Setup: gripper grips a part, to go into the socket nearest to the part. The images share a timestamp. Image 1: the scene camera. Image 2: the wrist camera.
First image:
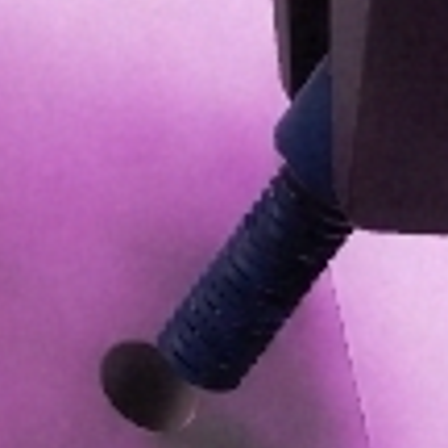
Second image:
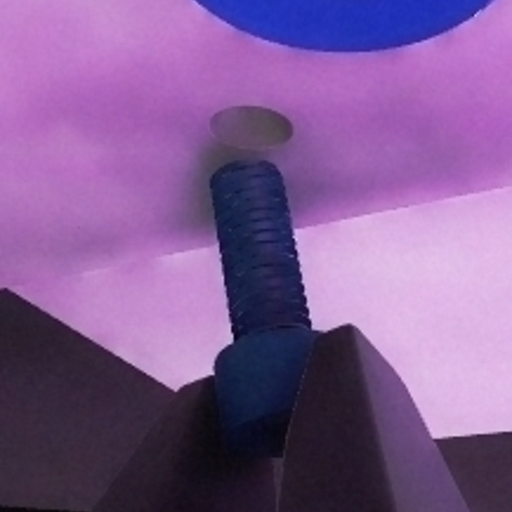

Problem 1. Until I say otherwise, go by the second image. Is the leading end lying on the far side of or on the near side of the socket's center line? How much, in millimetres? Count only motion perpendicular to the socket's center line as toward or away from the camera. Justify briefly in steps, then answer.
The second image: leading end at (245, 178), socket at (250, 129)
The first image: leading end at (197, 360), socket at (150, 385)
Let g be the gap along the axis, d the offset away from the second image's camera, and s the offset to the right in the second image
s ≈ -0.1 mm
In the second image it looks 5.3 mm out along the axis: 0.85 g + 0.52 d = 5.3
In the first image it looks 1.7 mm across the axis (right is positive): 1.0 d - 0.04 s = 1.7
Solving: g = 5.2 mm, d = 1.7 mm
Final answer: far side, 1.7 mm
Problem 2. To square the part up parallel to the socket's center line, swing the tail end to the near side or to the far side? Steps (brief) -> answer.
If it were straight, the part would be seen about 61° from end-on
It's seen about 59° from end-on
Its tail end leans 61 - 59 = 2° to the near side, so its leading end points to the far side
Final answer: far side
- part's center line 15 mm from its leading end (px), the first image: (301, 220)
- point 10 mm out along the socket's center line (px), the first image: (212, 310)
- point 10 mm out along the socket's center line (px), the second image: (243, 212)
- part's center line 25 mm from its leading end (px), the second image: (284, 405)
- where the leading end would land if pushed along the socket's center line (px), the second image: (249, 137)
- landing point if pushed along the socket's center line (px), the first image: (165, 398)
